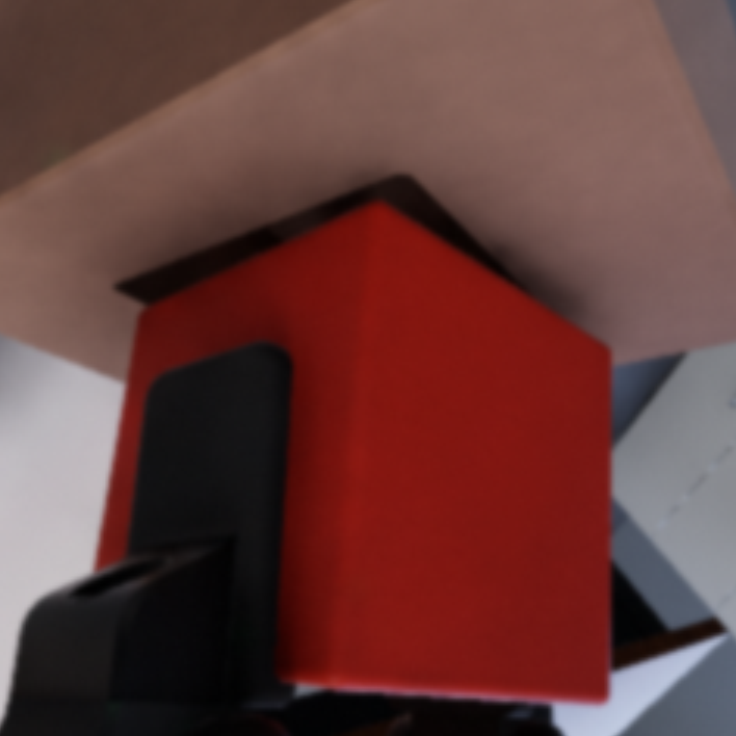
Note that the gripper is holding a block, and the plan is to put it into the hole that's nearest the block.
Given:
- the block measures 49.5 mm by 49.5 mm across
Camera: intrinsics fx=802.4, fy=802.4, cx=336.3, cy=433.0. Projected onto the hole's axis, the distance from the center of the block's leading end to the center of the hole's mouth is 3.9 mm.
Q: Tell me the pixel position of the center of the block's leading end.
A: (372, 325)
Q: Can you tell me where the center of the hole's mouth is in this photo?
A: (350, 312)
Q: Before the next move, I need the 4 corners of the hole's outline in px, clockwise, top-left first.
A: (108, 286), (406, 170), (573, 336), (318, 393)
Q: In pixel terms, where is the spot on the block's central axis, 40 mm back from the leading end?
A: (346, 605)
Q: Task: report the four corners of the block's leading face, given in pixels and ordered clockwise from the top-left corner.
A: (135, 307), (379, 190), (615, 345), (368, 400)
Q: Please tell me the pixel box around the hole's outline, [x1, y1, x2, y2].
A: [108, 170, 573, 393]
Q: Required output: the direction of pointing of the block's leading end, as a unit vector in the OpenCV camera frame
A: [0.10, -0.96, 0.27]
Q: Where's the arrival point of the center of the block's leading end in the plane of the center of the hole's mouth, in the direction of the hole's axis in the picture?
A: (373, 301)
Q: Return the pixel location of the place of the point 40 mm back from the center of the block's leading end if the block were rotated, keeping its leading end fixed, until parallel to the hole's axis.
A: (364, 605)
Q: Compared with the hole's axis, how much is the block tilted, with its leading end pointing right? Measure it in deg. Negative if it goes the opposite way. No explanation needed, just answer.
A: +3
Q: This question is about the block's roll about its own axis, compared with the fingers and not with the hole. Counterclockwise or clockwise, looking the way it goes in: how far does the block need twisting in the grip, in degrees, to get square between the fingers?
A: clockwise, 8 degrees
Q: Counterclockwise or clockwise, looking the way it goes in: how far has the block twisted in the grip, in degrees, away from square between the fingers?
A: counterclockwise, 8 degrees
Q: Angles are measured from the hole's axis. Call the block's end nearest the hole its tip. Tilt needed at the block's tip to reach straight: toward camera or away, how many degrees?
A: Away, 2°
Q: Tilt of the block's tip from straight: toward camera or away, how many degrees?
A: Toward, 2°
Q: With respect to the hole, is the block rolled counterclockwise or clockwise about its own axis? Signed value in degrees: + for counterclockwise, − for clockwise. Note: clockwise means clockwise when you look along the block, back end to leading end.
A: +10
